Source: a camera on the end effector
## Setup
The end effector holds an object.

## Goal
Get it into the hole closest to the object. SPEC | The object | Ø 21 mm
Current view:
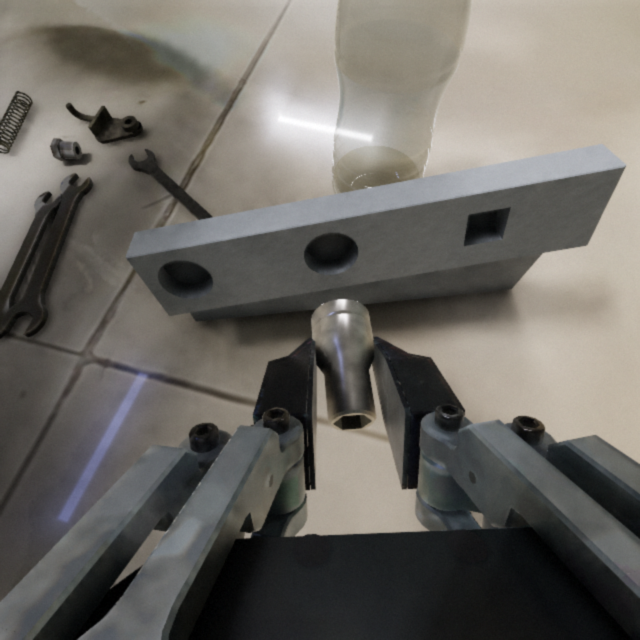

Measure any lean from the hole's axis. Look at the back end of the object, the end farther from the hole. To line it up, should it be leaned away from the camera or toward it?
Toward it
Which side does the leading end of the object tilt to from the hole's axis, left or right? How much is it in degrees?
1° right
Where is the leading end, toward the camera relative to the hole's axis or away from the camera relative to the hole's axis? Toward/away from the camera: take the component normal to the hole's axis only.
Toward
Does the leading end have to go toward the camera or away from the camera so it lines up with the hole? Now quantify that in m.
0.0035 m away
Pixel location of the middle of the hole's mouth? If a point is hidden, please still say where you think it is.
(331,254)
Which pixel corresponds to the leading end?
(339,314)
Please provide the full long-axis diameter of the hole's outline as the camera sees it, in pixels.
55
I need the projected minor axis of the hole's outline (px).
42
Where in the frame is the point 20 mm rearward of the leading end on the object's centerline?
(345,360)
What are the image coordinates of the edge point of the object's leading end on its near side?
(337,296)
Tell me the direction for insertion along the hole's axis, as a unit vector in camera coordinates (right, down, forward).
[-0.07, -0.77, 0.63]
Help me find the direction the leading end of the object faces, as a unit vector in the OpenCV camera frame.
[-0.06, -0.79, 0.61]
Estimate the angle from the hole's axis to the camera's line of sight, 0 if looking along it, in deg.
41
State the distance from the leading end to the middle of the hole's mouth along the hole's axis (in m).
0.0370
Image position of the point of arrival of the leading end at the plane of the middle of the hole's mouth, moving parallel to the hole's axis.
(330,248)
